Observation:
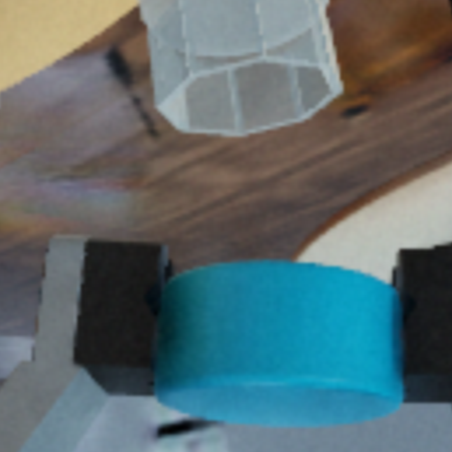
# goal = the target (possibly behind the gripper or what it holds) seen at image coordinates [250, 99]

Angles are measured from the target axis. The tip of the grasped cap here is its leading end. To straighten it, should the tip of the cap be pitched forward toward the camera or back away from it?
The tip should be pitched forward toward the camera.
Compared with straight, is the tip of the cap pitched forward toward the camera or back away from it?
The tip is pitched back away from the camera.
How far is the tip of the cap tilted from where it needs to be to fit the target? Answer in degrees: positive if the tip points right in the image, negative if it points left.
+11°
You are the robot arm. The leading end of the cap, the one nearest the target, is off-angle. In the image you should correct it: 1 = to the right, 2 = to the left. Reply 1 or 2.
2
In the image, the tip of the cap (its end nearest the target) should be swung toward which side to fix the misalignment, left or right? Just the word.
left
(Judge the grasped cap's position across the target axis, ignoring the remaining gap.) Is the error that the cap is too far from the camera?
Yes
